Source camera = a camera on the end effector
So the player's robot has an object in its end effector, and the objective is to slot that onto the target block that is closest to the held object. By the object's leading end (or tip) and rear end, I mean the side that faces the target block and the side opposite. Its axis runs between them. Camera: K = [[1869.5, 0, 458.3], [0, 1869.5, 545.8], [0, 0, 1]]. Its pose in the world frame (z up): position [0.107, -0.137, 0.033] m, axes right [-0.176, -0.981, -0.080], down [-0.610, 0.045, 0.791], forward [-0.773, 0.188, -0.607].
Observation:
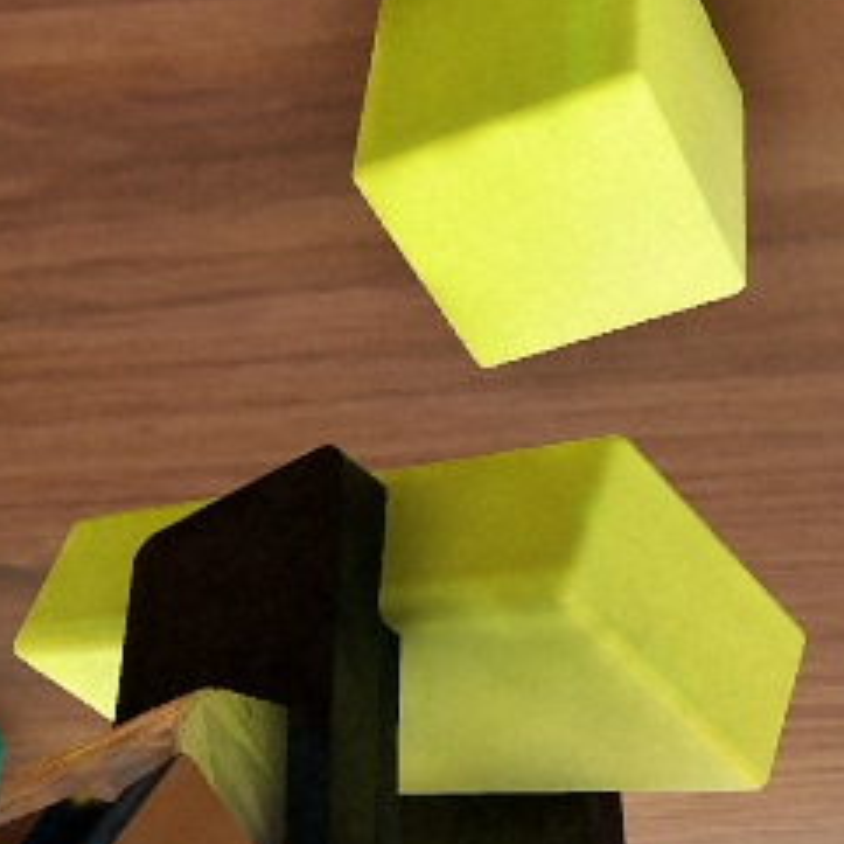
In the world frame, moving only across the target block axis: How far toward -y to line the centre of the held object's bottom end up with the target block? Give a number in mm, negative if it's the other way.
+10.1
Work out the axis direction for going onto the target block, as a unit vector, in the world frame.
[0.00, 0.00, -1.00]
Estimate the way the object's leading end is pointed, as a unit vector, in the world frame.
[0.11, -0.22, -0.97]
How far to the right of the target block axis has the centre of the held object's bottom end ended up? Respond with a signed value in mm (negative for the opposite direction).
-9.0
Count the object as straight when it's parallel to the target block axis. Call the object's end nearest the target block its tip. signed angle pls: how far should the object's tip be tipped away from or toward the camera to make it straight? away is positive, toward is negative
+9°
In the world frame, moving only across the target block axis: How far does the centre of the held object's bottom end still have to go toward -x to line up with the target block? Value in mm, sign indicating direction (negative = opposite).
-3.7
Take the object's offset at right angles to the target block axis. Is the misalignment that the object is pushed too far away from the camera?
Yes
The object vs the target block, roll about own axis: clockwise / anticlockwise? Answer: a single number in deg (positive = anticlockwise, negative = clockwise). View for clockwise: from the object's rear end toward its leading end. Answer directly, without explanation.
+9
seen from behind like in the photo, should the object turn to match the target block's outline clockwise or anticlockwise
clockwise
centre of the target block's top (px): (552, 238)
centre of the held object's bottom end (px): (419, 569)
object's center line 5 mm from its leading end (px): (402, 620)
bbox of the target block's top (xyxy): [341, 74, 754, 376]
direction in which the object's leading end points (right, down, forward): [0.28, -0.84, 0.46]
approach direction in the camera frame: [0.08, -0.79, 0.61]
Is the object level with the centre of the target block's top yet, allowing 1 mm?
no
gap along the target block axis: 35.5 mm
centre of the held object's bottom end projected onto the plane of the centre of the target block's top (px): (453, 274)
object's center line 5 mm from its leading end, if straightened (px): (414, 617)
